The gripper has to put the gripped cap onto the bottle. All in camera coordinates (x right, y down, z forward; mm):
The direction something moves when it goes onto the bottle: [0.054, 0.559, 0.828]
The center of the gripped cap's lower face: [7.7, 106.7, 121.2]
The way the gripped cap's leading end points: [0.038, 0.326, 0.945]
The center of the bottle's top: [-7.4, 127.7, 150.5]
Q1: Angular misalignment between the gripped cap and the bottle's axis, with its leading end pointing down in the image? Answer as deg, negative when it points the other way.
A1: -15
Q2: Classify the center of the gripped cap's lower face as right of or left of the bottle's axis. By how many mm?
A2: right, 17 mm
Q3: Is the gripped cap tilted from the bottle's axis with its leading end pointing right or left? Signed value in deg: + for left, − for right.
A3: 1
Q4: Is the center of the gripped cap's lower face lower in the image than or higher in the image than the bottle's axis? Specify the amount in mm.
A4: higher, 1 mm
